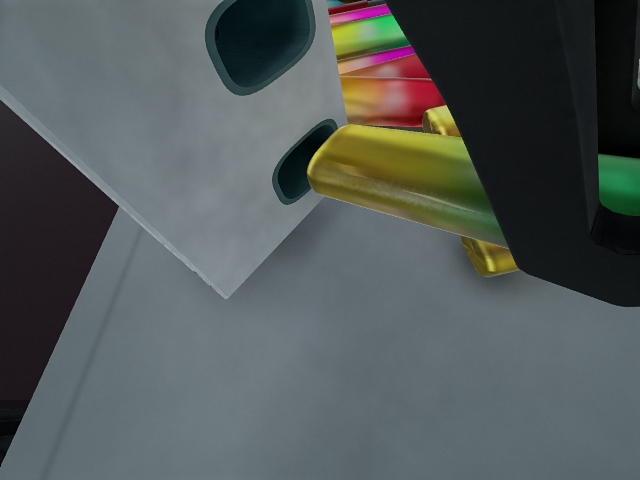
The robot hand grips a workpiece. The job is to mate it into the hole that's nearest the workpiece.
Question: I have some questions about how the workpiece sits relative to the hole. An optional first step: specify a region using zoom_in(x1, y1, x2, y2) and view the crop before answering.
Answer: zoom_in(250, 0, 610, 360)
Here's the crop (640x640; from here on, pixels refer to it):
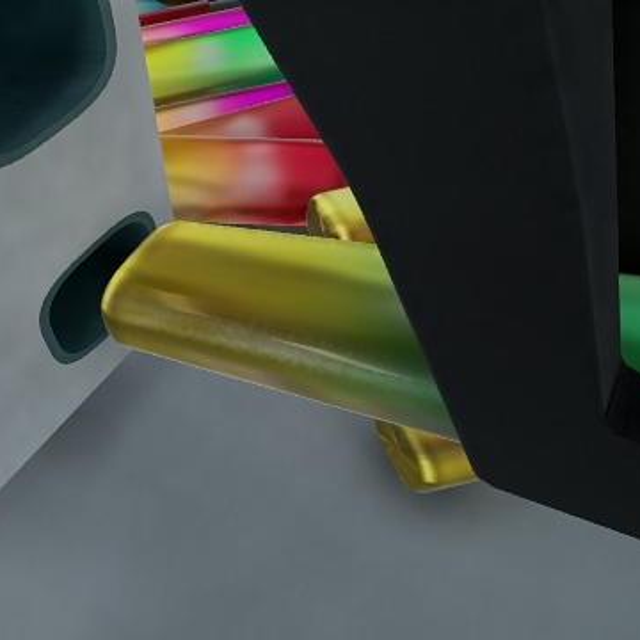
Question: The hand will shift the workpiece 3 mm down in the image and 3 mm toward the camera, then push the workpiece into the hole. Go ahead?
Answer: Not yet. That move goes the wrong way. Swing the workpiece's tail end 4.7° down in the image and 2.6° toward the camera, pivoting on its leading end. Move the workpiece 3 mm down in the image and 3 mm away from the camera. Then push it straight in.
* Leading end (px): [138, 279]
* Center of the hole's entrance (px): [106, 288]
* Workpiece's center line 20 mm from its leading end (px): [270, 305]
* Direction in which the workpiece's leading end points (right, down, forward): [-0.80, -0.31, 0.52]
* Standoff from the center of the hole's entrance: 8 mm
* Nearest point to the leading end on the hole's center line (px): [145, 301]
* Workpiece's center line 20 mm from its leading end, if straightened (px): [263, 317]
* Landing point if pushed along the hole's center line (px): [97, 266]
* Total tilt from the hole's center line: 5.3°
